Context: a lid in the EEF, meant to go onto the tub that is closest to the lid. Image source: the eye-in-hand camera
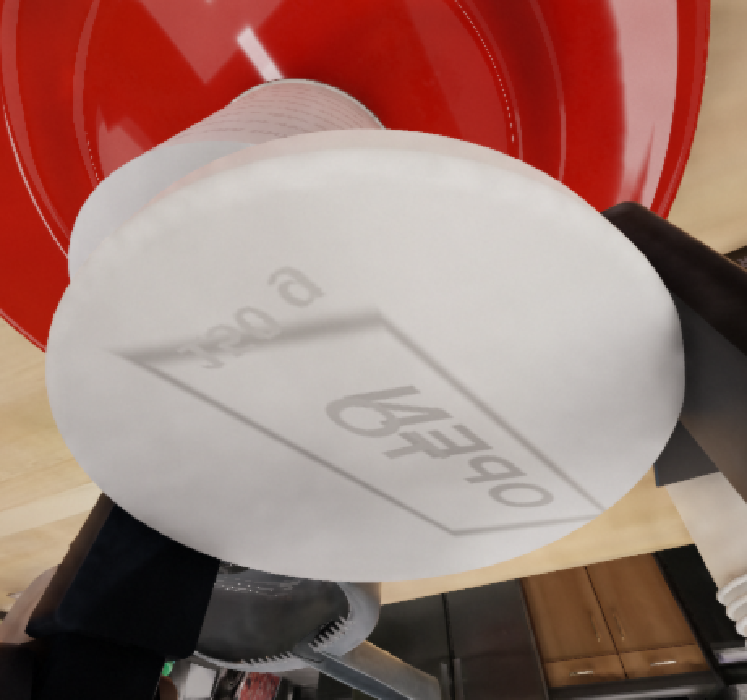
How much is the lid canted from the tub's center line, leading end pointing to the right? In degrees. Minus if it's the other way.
1
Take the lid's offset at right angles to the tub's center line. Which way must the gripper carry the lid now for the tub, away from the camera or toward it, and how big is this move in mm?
Away from the camera, 10.1 mm.
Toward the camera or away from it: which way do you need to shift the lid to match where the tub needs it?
Away
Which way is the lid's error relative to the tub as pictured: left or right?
Right
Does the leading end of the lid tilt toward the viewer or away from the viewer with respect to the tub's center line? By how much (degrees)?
0°
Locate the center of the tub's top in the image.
(264, 329)
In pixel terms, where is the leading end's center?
(377, 419)
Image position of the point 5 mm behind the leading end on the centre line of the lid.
(377, 446)
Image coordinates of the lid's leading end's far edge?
(333, 538)
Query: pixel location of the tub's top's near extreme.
(278, 146)
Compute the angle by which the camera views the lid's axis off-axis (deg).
49°
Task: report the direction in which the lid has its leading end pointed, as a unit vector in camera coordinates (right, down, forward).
[-0.03, -0.63, 0.78]
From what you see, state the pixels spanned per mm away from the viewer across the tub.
3.6
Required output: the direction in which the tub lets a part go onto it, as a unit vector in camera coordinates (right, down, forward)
[-0.05, -0.64, 0.77]
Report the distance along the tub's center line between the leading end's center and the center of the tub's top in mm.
29.5 mm
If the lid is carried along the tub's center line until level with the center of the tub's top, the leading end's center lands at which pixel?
(376, 312)
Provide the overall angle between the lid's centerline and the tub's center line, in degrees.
1°
